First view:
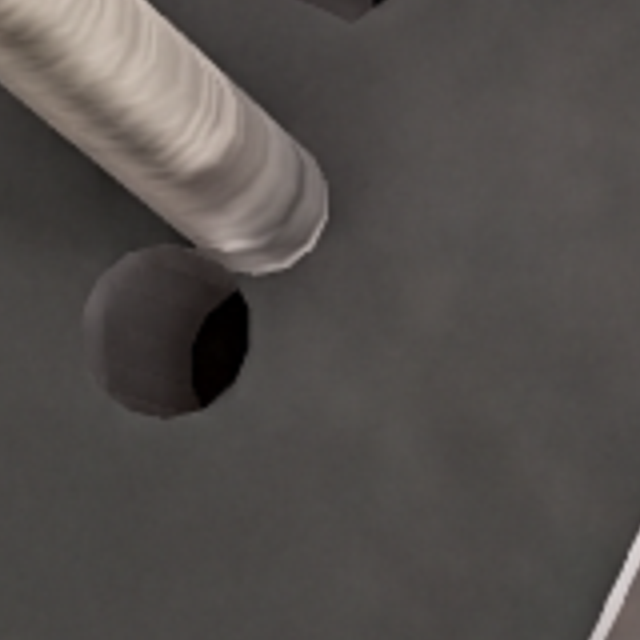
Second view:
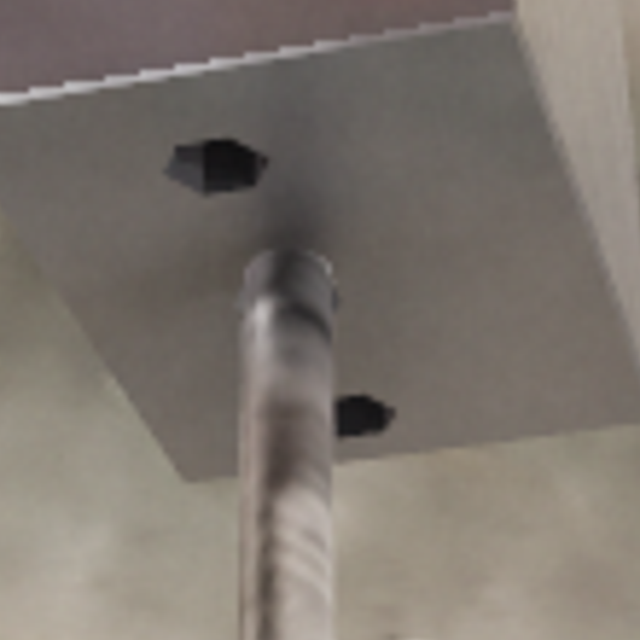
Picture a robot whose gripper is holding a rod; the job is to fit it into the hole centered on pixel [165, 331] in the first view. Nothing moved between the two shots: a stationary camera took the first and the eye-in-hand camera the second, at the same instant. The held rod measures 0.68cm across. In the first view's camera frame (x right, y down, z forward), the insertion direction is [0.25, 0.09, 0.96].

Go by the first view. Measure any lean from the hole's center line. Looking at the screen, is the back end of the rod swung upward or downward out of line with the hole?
upward
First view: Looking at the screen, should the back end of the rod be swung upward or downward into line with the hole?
downward
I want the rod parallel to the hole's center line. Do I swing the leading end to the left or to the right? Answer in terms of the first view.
right
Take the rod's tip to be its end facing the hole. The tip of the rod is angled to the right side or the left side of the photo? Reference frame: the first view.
It is angled to the left side.
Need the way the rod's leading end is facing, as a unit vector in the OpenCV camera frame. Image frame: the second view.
[0.02, -0.74, 0.67]
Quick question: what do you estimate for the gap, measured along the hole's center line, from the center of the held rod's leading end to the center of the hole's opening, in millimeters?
2.1 mm
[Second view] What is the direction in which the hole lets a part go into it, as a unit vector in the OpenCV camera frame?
[0.00, -0.80, 0.61]
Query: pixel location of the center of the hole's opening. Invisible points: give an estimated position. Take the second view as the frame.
[288, 300]
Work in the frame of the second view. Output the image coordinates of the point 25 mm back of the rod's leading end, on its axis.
[285, 562]
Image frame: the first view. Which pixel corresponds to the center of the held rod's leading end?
[257, 203]
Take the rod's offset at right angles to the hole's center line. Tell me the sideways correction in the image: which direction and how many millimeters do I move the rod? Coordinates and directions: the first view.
Left, 5.0 mm
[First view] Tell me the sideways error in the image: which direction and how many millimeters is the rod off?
Right, 5.0 mm
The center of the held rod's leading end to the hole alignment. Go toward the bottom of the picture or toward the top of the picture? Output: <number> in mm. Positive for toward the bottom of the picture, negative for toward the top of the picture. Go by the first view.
+5.7
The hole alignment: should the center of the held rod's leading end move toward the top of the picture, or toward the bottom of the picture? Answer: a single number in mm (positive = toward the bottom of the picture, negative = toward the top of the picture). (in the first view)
+5.7
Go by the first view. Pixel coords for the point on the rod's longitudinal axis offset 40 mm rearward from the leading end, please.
[70, 38]
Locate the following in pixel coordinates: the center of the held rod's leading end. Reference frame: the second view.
[288, 274]
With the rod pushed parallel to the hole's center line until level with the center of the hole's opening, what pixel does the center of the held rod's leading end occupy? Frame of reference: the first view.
[267, 207]
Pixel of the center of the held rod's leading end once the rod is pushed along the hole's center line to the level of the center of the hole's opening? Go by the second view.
[288, 251]
